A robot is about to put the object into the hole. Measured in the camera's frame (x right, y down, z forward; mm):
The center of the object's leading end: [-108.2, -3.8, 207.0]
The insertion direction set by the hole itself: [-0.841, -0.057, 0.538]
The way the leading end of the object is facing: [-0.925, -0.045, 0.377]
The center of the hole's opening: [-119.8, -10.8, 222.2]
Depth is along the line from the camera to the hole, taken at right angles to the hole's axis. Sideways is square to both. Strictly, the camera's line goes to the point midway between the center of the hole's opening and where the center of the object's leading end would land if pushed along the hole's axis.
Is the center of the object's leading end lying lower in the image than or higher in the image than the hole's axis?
lower
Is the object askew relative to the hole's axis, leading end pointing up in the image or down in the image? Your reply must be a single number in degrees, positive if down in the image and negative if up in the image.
1
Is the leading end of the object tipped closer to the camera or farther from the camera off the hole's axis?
closer
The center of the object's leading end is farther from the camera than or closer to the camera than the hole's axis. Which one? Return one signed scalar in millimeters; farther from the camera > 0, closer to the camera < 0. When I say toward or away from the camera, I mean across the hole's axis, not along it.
-6
